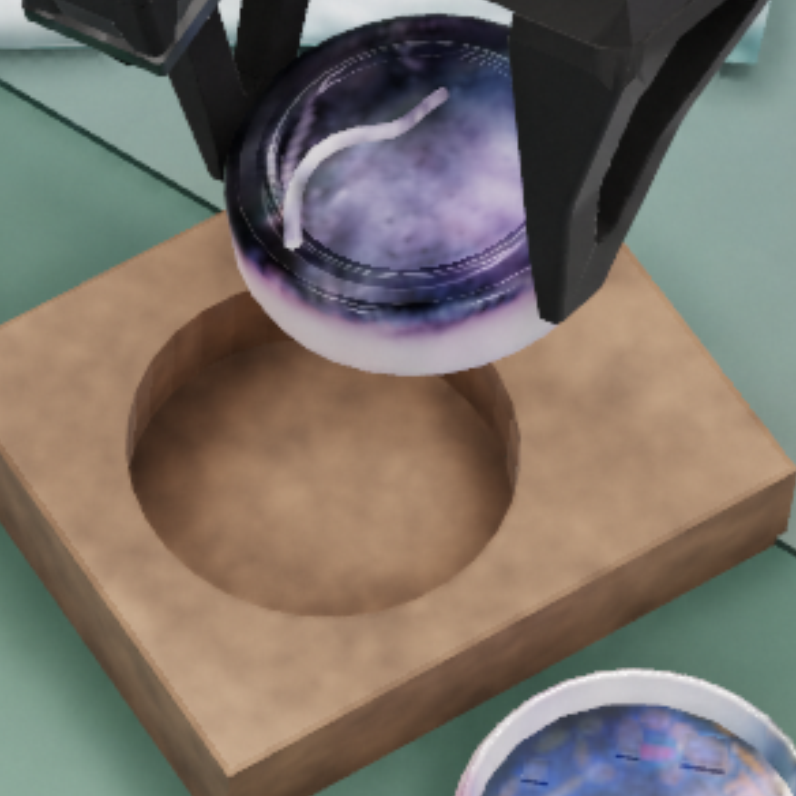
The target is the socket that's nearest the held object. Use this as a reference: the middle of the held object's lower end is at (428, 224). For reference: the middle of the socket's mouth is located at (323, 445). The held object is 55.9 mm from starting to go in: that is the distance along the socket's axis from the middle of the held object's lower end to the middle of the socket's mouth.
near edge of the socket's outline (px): (308, 616)
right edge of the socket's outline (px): (520, 462)
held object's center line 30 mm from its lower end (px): (408, 109)
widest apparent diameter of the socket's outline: 394 px
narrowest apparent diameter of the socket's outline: 336 px
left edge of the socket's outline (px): (126, 428)
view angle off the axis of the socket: 31°
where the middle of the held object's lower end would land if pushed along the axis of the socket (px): (411, 403)
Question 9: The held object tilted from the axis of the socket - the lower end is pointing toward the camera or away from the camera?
toward
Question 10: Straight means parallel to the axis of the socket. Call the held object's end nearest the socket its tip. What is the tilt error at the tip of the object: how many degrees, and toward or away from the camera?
4° toward the camera
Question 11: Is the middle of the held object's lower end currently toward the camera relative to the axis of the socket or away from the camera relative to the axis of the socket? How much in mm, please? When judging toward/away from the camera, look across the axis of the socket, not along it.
away, 10 mm
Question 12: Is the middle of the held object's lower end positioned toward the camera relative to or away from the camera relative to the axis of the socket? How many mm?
away, 10 mm
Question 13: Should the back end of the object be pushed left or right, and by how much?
Right, 10°
